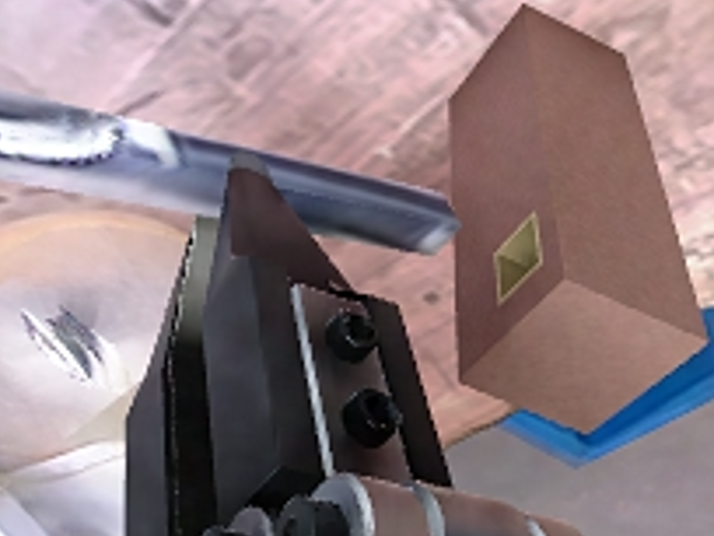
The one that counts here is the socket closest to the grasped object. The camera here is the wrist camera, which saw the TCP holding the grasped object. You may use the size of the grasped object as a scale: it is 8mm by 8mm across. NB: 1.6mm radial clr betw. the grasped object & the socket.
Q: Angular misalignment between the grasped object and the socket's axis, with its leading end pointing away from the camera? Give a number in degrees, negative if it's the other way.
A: 23
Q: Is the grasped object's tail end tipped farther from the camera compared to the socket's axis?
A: No
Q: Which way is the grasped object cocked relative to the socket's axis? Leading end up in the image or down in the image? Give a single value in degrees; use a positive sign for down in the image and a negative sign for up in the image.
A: -9
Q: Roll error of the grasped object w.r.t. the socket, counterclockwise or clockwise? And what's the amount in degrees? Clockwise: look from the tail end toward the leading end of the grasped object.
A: Can't tell exactly from this view: probably between 6 degrees clockwise and 30 degrees counterclockwise. I'd look again from closer, or from another side.
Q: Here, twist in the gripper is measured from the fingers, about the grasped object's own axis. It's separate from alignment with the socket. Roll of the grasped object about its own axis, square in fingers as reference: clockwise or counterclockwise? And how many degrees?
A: Unclear from this view: probably between 9 degrees clockwise and 27 degrees counterclockwise. A closer look or another angle would help.
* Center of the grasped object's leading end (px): (438, 224)
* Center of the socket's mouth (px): (517, 257)
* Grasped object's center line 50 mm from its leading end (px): (192, 173)
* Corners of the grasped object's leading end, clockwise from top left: (442, 192), (462, 226), (434, 256), (416, 223)
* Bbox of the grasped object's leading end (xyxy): [416, 192, 462, 256]
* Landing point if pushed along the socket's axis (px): (516, 258)
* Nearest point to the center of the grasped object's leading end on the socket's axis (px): (439, 223)
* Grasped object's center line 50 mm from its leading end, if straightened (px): (175, 109)
